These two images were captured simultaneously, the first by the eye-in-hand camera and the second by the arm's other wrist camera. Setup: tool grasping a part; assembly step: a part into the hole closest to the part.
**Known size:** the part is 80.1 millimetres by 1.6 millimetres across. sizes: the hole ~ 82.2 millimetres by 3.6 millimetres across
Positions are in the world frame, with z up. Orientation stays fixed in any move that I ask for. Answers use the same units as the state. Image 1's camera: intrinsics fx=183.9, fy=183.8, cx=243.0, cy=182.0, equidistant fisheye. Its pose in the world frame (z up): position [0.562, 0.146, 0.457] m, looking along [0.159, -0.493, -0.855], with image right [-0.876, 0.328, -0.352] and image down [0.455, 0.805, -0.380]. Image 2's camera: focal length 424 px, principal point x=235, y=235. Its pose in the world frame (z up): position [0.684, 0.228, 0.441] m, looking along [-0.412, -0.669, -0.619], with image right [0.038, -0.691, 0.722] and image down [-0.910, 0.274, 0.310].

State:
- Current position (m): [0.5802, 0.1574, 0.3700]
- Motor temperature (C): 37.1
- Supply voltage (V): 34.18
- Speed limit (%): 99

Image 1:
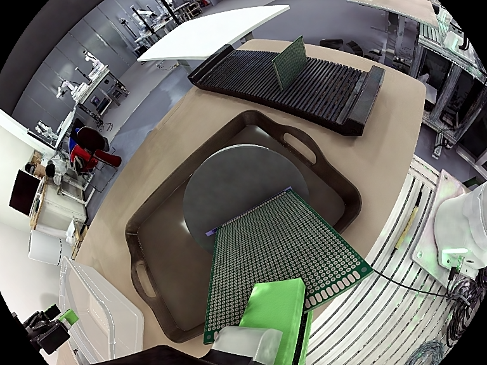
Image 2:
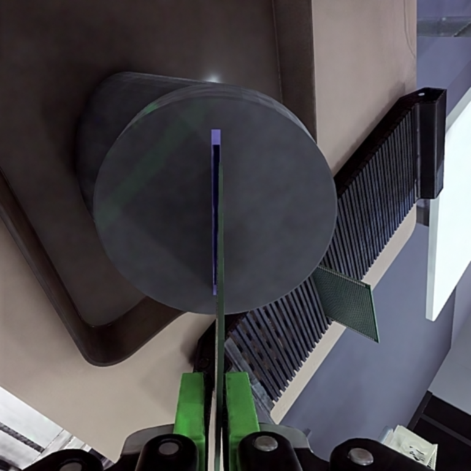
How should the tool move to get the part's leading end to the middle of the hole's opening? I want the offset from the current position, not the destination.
[0.0070, 0.0003, -0.0017]
